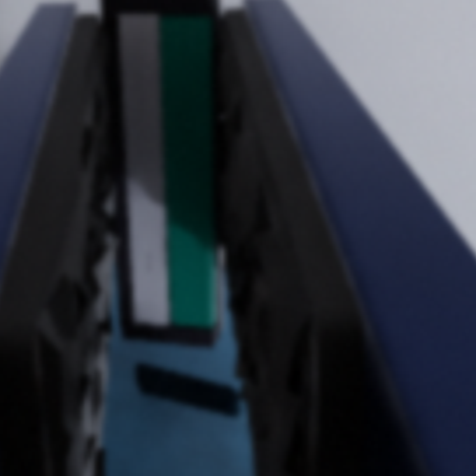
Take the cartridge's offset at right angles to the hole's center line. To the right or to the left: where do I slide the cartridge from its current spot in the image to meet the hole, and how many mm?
To the right, 3.9 mm

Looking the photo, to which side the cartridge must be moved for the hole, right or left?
Right

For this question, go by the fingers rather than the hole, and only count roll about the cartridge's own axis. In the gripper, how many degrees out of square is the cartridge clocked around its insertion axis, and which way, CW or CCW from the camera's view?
13.6° CW

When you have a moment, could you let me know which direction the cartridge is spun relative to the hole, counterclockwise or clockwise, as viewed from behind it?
Clockwise

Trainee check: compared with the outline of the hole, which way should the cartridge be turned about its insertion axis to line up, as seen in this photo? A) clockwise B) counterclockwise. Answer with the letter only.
B

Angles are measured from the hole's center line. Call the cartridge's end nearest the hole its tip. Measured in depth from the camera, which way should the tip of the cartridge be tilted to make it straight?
Toward the camera

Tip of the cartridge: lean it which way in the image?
Left

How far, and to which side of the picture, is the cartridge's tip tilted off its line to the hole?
18.7° to the right

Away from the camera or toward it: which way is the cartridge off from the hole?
toward

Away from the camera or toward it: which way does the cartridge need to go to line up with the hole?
away

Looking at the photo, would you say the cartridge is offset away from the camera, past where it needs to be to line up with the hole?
No
